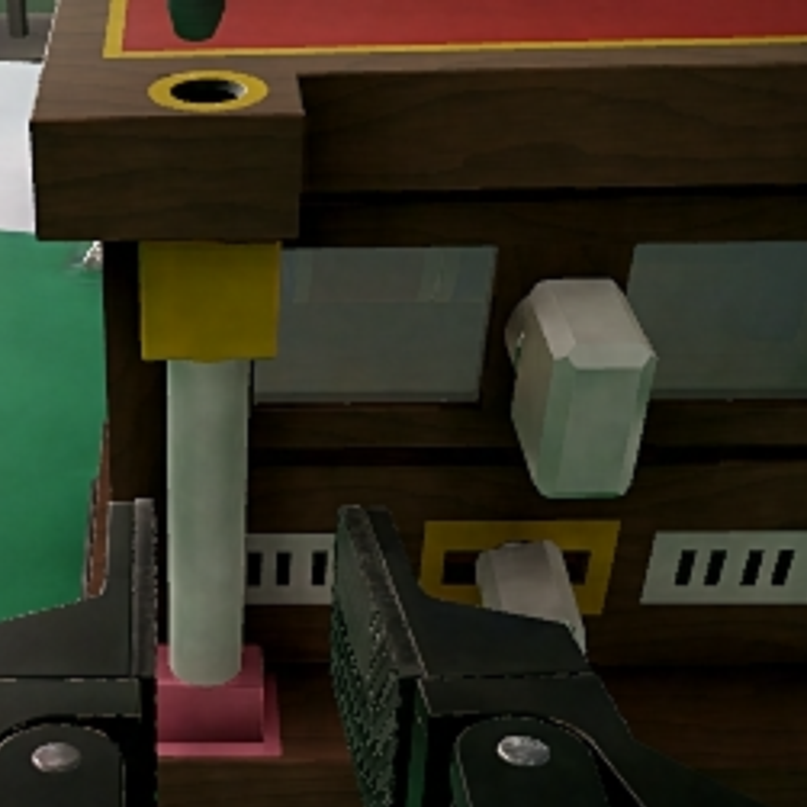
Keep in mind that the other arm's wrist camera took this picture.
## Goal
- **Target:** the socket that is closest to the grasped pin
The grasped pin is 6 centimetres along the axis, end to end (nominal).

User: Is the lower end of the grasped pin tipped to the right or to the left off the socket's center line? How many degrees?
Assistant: left, 3°
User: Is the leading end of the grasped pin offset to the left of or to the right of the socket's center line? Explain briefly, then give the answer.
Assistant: Lower end at x=194, y=35, socket at x=207, y=90
Gap along the axis ≈ 7.6 mm
Pushed straight in, it lands at x=194, y=108
Its miss has a component of 13.5 px to the left
Scale that way ≈ 9.32 px/mm
Offset = 13.5 / 9.32 = 1.4 mm
So: left
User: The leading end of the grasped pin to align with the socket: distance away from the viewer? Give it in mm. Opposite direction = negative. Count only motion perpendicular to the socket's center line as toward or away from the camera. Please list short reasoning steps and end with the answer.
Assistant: Lower end at x=194, y=35, socket at x=207, y=90
Gap along the axis ≈ 7.6 mm
Pushed straight in, it lands at x=194, y=108
Its miss has a component of 18.3 px toward the viewer
Scale that way ≈ 3.16 px/mm
Offset = 18.3 / 3.16 = 5.8 mm
So: 5.8
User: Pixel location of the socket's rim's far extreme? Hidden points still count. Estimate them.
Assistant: x=207, y=79
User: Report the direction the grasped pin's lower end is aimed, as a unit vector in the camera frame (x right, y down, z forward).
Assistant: [-0.01, 0.73, 0.69]
